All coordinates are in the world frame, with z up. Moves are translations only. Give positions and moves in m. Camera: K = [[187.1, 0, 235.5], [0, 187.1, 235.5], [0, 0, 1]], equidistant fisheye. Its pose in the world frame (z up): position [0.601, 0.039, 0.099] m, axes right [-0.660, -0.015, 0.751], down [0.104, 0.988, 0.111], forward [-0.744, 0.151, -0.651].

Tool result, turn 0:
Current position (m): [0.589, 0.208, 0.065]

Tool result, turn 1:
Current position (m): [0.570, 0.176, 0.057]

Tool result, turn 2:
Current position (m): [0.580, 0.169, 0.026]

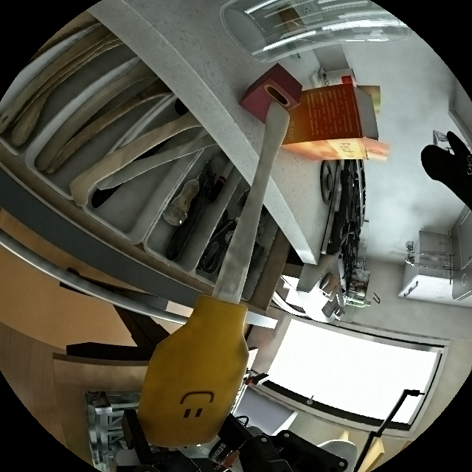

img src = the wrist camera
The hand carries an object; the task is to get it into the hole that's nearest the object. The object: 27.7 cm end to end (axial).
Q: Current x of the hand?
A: 0.580
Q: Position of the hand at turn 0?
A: [0.589, 0.208, 0.065]
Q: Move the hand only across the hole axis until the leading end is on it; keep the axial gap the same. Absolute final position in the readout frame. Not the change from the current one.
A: [0.589, 0.165, 0.026]
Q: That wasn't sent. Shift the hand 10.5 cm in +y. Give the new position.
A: [0.580, 0.274, 0.026]
